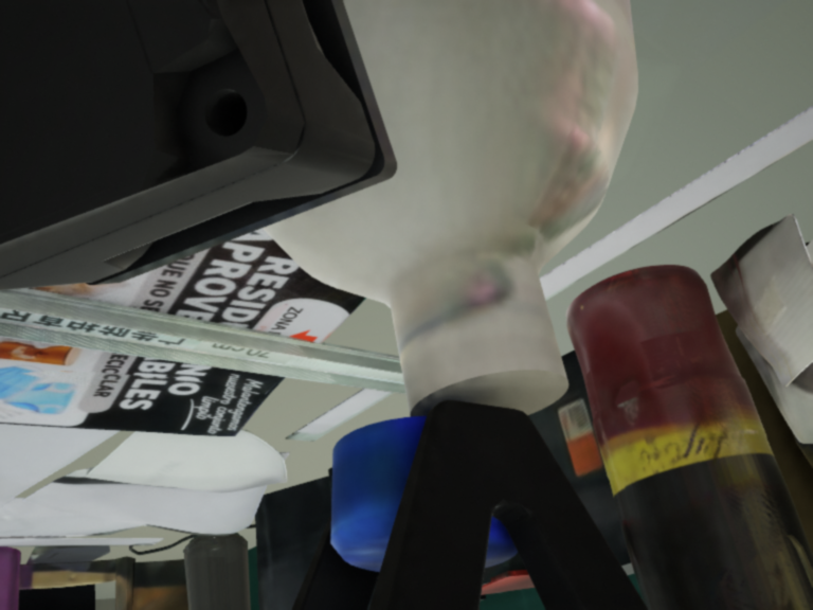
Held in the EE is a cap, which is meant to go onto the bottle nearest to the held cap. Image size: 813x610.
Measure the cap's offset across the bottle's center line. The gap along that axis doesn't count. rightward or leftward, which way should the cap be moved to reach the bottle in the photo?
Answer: rightward
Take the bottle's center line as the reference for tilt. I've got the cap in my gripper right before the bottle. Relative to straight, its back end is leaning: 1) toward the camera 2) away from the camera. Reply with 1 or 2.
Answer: 1
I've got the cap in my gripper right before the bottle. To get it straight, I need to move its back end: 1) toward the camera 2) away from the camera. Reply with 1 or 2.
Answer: 2
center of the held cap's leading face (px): (425, 452)
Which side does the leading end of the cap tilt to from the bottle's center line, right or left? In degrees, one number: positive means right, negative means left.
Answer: 8
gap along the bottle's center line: 4.5 mm
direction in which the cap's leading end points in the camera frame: [-0.03, -0.85, 0.52]
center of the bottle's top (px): (489, 402)
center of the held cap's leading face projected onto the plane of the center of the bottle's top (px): (420, 424)
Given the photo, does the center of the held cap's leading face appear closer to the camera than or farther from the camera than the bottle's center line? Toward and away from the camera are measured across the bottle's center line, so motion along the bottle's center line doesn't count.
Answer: farther
